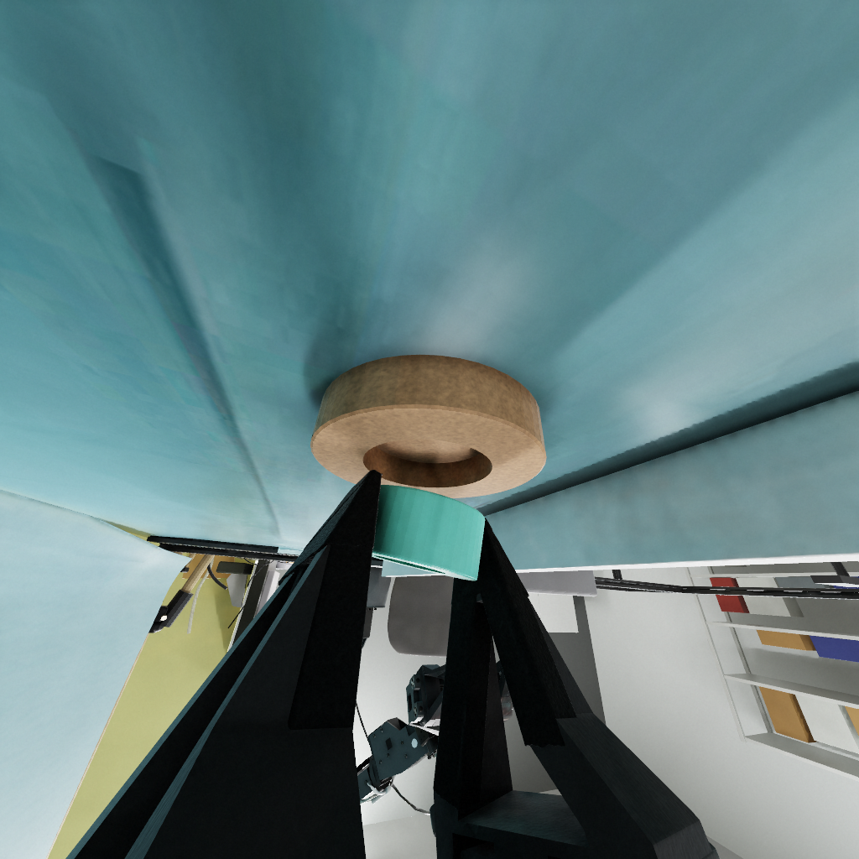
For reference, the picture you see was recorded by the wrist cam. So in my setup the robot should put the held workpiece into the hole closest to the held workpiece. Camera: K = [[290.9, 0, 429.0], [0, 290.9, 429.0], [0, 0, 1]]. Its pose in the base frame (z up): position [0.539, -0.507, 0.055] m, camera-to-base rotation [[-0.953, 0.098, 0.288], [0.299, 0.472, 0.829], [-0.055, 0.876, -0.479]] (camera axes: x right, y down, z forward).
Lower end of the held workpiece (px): (423, 506)
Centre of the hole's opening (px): (427, 468)
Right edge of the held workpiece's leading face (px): (484, 520)
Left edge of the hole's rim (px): (363, 464)
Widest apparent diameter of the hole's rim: 130 px
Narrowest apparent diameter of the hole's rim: 48 px
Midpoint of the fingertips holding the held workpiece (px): (418, 518)
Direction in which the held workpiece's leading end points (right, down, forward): [0.22, -0.86, 0.45]
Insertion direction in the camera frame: [0.05, -0.88, 0.48]
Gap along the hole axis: 13.4 mm
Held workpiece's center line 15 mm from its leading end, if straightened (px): (420, 552)
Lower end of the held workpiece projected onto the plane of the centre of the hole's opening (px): (425, 470)

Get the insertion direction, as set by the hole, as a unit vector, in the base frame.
[0.00, 0.00, -1.00]

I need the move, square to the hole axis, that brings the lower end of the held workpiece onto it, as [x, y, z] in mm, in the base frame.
[-1.3, -2.2, 0.0]

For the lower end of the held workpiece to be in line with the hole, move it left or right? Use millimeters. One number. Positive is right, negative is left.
+0.5

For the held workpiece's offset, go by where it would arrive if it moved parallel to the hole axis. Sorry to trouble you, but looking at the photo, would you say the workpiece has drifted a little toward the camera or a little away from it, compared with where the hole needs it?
away

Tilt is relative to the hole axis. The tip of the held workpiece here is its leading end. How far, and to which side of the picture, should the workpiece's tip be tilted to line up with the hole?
10° to the left

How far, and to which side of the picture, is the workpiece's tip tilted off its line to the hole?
10° to the right

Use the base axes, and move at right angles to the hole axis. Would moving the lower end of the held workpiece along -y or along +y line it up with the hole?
-y
